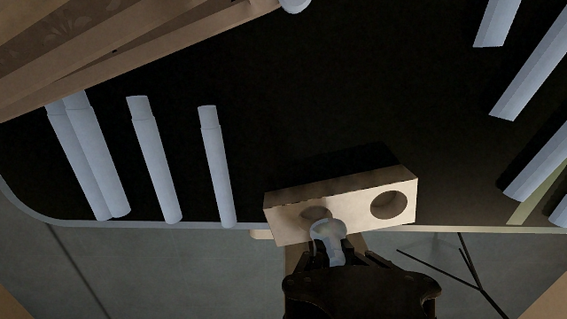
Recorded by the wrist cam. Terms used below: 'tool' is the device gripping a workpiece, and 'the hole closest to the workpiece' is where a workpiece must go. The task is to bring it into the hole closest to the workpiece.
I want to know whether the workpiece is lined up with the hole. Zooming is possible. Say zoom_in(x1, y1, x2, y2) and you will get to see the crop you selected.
zoom_in(260, 190, 370, 300)
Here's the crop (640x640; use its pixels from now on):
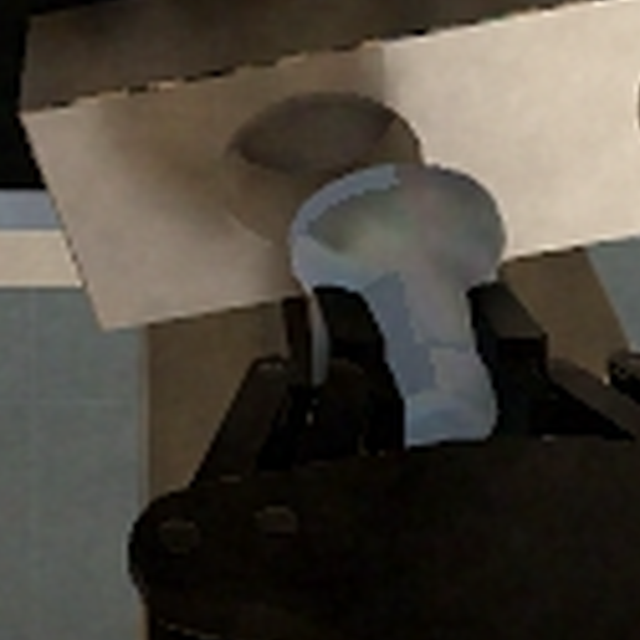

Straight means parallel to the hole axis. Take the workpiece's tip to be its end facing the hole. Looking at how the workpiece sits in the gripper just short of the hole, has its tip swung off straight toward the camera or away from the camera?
Its tip has swung 8° toward the camera.

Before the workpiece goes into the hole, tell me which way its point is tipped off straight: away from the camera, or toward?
Toward

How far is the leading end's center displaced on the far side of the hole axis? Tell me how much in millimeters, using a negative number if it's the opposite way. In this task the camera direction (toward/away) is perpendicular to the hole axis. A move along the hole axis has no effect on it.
0.0
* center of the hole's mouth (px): (320, 173)
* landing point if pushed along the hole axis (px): (374, 161)
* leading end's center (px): (394, 231)
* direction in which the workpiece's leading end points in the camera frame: [-0.02, -0.57, 0.82]

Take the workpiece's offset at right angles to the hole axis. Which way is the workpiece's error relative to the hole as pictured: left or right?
Right

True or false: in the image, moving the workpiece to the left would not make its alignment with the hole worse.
True
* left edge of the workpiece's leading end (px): (290, 249)
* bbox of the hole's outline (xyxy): [218, 92, 424, 247]
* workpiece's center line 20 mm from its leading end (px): (420, 344)
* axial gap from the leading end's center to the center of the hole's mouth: 16.6 mm

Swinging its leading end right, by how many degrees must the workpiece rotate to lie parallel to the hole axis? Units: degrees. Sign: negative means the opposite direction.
-2
